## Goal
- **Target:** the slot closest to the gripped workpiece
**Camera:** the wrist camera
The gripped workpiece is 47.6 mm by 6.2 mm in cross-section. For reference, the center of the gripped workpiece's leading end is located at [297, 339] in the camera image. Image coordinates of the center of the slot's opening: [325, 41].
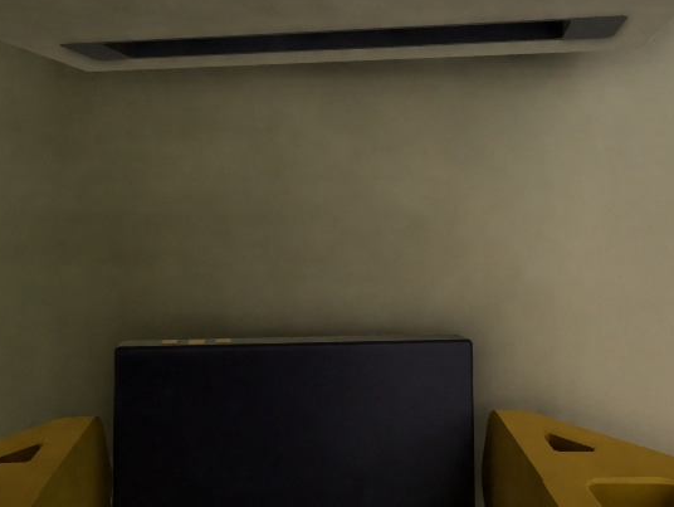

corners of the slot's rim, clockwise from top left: [100, 43], [572, 20], [562, 38], [131, 57]
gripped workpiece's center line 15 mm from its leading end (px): [297, 451]
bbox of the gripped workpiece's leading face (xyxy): [112, 332, 474, 346]
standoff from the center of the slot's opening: 35 mm
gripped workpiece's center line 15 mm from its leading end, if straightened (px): [296, 449]
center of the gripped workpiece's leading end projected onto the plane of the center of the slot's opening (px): [299, 78]
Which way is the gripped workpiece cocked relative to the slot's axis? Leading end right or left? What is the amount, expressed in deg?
0.5° left
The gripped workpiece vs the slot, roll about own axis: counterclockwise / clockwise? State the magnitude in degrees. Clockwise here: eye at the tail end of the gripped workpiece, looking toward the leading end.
19.3° clockwise
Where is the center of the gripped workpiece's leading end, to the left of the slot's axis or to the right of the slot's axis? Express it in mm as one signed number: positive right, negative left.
-3
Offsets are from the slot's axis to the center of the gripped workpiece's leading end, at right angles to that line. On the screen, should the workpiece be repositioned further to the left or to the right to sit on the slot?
It should be repositioned further to the right.
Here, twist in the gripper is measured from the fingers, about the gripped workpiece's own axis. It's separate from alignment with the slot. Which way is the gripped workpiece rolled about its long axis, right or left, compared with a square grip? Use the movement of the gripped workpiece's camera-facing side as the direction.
right
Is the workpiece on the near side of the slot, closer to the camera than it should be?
No
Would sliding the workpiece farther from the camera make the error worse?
Yes
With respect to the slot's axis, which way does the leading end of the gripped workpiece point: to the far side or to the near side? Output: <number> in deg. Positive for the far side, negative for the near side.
2.3
